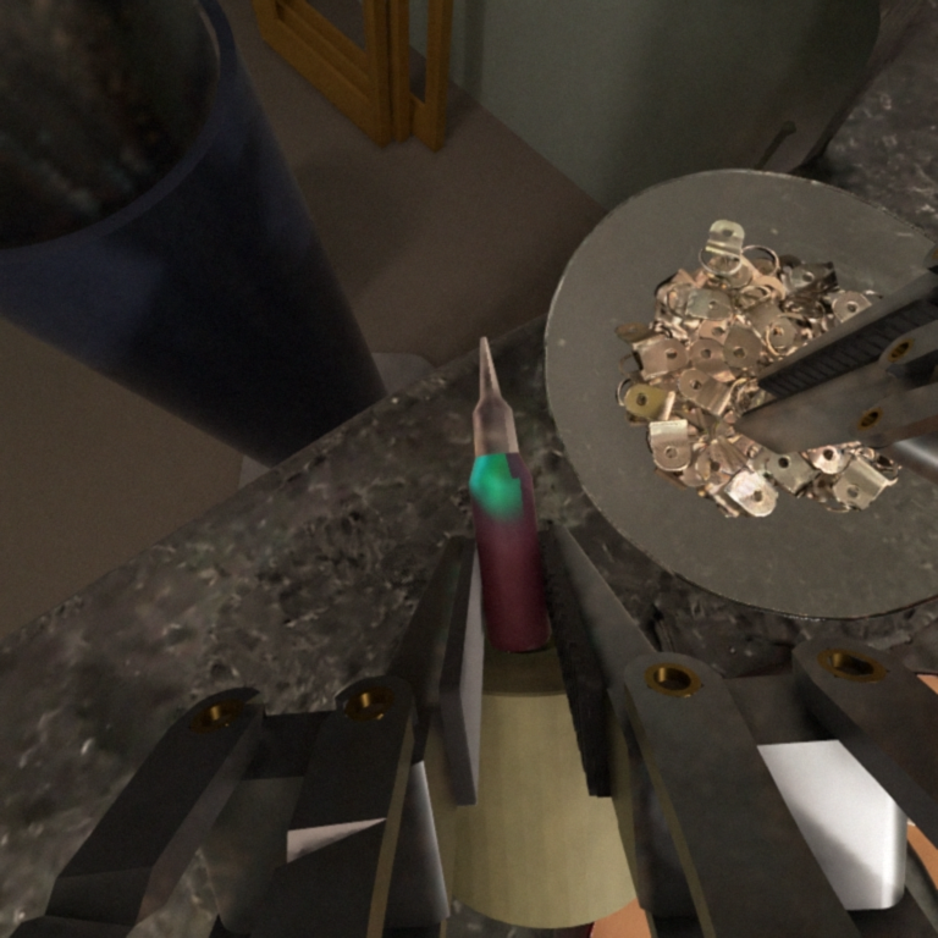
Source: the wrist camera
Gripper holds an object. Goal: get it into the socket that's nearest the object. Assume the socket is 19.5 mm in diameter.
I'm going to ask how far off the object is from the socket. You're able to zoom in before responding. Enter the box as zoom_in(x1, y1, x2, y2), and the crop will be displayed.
zoom_in(320, 390, 670, 740)
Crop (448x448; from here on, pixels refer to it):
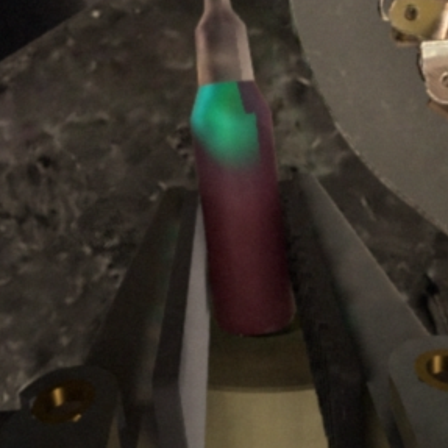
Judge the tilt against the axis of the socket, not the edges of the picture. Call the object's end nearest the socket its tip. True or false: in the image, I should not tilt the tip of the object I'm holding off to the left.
False
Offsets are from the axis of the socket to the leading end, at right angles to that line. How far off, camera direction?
8.8 mm too close to the camera.
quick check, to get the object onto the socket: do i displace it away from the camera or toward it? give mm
away from the camera, 8.8 mm
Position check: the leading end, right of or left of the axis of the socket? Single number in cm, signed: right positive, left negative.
-0.15
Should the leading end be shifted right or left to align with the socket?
Right
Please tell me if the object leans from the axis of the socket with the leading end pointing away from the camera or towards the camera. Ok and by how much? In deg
Towards, 0.4 deg
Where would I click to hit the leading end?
x=254, y=320
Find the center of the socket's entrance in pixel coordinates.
x=261, y=321
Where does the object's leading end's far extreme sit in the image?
x=254, y=307
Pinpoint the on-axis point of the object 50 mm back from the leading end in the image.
x=227, y=88
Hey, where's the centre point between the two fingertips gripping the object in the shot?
x=244, y=231
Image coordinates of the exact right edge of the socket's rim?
x=305, y=319
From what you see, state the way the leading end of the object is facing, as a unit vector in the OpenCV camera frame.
[0.12, 0.99, -0.04]
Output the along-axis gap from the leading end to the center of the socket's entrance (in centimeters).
0.32 cm
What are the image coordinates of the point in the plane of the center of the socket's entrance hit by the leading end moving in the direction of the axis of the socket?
x=255, y=335
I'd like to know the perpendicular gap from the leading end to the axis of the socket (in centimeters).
0.89 cm
